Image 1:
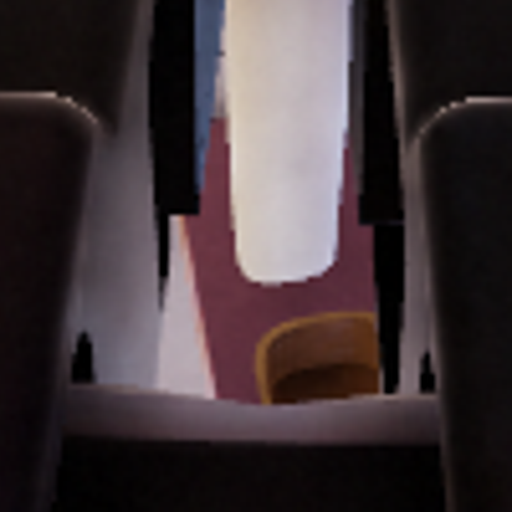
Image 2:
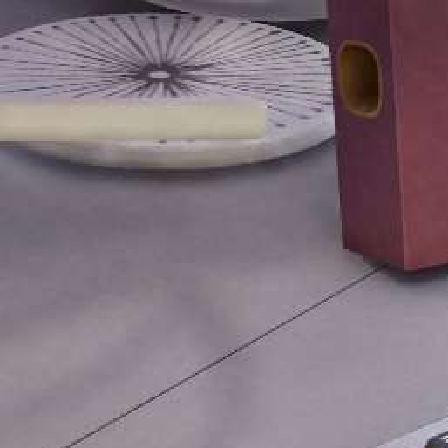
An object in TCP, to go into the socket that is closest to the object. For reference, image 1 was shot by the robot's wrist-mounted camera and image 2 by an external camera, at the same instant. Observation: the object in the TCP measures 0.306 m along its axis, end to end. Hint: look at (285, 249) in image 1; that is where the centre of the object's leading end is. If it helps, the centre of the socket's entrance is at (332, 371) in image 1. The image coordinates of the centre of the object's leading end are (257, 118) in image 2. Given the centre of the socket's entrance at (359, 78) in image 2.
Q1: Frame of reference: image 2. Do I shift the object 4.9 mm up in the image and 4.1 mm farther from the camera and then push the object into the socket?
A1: Not yet. Swing the object's rear end 7° down in the image and 2° farther from the camera, pivoting on its leading end. Then make that move, and push it straight in.
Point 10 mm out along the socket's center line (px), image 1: (333, 338)
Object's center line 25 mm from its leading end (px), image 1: (284, 164)
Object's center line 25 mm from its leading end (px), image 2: (152, 121)
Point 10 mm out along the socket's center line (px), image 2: (320, 84)
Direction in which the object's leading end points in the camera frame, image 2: [0.86, -0.04, 0.52]
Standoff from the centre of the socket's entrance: 28.5 mm
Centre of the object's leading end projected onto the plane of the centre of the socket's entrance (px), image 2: (372, 98)
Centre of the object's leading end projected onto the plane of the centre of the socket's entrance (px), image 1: (287, 351)
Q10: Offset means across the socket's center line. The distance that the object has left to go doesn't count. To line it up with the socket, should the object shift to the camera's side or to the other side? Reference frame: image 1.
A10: the camera's side
